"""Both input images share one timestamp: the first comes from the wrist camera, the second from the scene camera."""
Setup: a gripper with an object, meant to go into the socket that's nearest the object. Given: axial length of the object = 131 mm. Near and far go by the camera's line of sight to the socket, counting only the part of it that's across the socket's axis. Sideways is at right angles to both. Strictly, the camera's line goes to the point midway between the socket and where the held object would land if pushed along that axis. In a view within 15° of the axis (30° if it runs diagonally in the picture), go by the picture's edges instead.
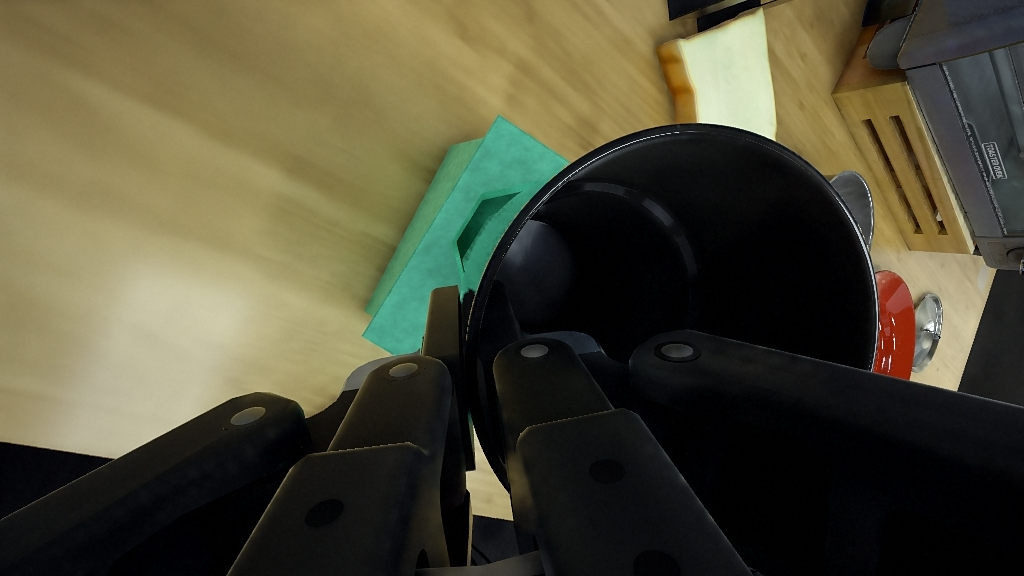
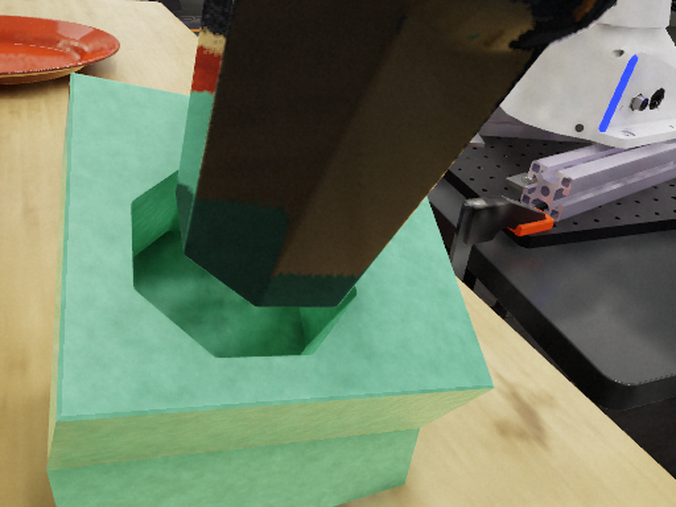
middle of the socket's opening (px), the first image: (524, 254)
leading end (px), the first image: (524, 269)
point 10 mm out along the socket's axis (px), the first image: (526, 254)
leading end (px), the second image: (276, 230)
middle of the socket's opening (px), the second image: (250, 250)
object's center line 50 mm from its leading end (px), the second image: (350, 67)
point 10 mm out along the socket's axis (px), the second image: (263, 230)
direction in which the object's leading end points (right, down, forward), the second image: [-0.38, 0.64, 0.67]
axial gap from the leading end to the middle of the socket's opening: 0.59 cm
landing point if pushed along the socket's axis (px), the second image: (268, 242)
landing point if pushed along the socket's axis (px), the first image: (523, 268)

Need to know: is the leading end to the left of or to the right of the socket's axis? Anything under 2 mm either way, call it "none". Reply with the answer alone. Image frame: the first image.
none

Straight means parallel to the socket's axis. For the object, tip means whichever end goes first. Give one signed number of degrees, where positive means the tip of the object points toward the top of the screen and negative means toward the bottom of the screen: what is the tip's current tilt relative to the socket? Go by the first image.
3

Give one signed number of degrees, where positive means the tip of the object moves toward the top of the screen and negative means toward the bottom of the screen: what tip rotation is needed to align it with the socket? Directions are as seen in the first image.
-3

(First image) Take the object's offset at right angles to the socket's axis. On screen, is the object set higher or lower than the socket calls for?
lower

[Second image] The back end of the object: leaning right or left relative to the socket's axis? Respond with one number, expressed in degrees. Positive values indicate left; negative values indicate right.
6

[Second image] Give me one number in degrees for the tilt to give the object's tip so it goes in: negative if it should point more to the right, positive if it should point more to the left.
+6°
